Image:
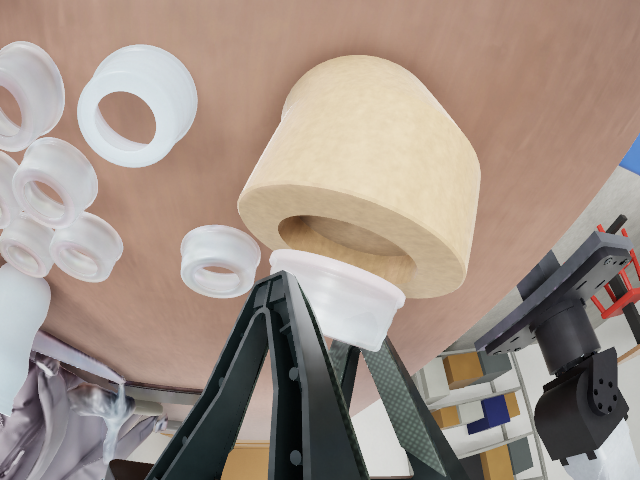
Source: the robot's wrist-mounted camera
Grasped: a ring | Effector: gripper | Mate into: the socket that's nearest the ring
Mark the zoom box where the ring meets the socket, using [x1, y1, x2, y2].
[230, 120, 510, 400]
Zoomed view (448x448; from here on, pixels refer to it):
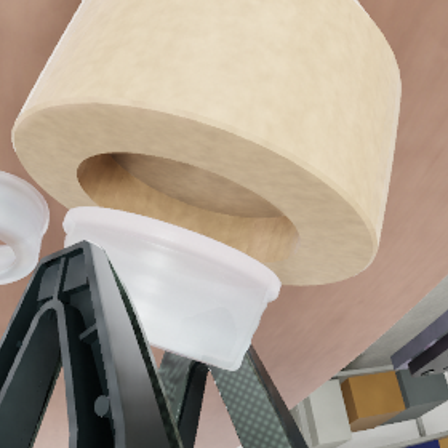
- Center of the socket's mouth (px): (185, 215)
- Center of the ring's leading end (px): (172, 252)
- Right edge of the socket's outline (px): (294, 254)
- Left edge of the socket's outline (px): (76, 177)
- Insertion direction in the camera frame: [0.34, -0.87, 0.35]
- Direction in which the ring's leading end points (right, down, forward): [0.33, -0.90, 0.28]
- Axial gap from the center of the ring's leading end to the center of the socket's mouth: 6.6 mm
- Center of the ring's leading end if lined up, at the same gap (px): (174, 246)
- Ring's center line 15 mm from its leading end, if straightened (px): (146, 323)
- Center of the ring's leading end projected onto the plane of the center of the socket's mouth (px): (183, 223)
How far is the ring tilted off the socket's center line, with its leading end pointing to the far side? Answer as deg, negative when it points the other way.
-4
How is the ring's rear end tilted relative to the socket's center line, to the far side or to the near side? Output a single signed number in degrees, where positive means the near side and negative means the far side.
-4
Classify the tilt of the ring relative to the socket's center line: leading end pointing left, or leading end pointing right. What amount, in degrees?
Left, 1°
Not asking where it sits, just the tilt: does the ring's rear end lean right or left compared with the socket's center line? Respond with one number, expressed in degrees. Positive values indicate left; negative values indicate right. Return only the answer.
-1
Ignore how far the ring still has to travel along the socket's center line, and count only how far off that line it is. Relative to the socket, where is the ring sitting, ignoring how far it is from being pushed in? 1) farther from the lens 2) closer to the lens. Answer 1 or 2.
1
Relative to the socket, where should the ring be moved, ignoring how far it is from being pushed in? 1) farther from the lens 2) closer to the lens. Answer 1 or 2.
2
